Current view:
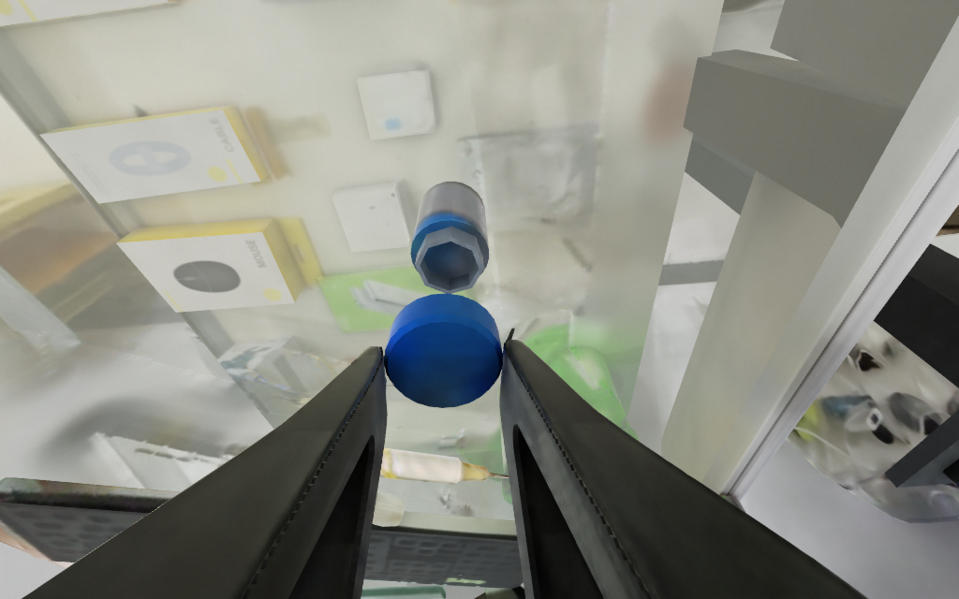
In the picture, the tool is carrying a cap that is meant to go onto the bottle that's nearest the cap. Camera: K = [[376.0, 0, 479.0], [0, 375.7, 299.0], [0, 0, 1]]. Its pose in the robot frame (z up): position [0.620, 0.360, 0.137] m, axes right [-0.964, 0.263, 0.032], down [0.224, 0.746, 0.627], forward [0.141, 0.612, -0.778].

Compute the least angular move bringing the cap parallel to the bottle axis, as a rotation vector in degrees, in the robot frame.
[-8, 4, 0]
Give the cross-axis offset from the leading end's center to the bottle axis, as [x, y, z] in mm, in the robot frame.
[-0.1, 0.3, 0.0]
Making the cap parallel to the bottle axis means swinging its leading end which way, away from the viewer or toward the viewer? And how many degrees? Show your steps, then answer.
Leading end at (444, 340)
10 mm back along its center line: (443, 368)
If it were straight, that would be at (443, 373)
The difference has a component of 4.5 px toward the viewer
At about 3.05 px/mm, that's 4.5 / 3.05 = 1.5 mm
Its tail end leans asin(1.5 / 10) = 9° that way, so its leading end points away from the viewer
Final answer: 9° toward
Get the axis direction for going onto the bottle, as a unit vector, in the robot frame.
[0.00, 0.00, -1.00]
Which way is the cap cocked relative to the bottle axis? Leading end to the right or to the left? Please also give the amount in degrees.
1° left
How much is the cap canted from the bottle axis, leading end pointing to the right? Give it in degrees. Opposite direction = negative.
-1
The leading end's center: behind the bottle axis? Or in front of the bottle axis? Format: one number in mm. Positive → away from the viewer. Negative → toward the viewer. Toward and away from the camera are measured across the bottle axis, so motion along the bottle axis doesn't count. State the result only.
-0.2
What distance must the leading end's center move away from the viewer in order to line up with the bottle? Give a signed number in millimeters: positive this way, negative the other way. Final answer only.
0.2
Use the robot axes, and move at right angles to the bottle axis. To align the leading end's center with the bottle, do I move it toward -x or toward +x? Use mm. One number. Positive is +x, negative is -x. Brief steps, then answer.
Move to the right ≈ 0.1 mm, along [-0.94, 0.35, 0.00]
Move away from the viewer ≈ 0.2 mm, along [0.35, 0.94, 0.00]
x: 0.1 × -0.94 + 0.2 × 0.35 = 0.0 mm
Final answer: 0.0
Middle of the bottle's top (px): (449, 267)
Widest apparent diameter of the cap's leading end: 110 px
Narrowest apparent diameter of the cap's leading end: 88 px
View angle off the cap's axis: 37°
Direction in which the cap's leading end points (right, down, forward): [-0.06, -0.51, 0.86]
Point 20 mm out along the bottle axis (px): (447, 310)
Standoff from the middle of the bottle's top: 31.5 mm
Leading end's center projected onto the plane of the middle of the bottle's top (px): (448, 266)
